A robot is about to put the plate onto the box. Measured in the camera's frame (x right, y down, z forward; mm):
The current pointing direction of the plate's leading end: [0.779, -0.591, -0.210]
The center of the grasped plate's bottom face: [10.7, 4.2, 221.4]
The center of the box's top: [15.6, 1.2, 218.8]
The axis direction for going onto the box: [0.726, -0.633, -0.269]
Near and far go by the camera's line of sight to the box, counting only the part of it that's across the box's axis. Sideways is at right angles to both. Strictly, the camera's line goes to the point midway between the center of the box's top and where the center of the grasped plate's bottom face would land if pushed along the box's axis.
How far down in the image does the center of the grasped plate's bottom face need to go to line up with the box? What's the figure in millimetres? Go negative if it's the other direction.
+1
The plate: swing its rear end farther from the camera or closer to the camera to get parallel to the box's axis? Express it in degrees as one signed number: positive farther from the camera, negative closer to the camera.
+4
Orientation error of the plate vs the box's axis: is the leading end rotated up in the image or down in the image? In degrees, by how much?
down, 4°
